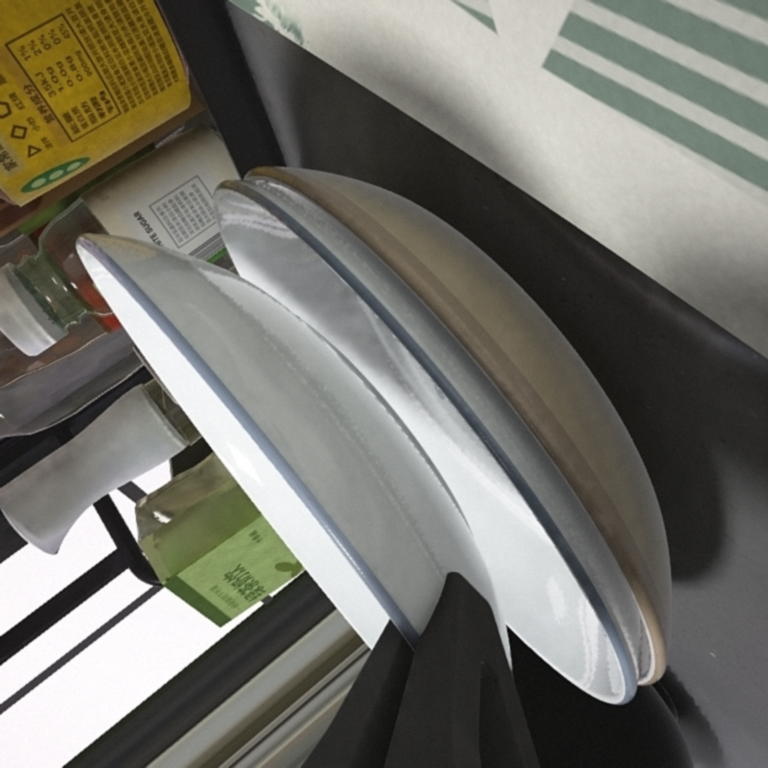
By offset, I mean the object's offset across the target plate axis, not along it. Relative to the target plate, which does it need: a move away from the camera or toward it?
away
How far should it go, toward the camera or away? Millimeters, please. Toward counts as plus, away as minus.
-33.3 mm
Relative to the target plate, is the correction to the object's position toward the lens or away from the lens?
Away from the lens
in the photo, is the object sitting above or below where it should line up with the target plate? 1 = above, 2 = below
1
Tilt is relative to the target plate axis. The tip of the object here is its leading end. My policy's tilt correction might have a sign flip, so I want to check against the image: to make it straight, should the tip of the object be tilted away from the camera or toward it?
The tip should be tilted toward the camera.
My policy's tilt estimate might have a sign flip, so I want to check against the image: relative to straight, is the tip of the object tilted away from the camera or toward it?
The tip is tilted away from the camera.
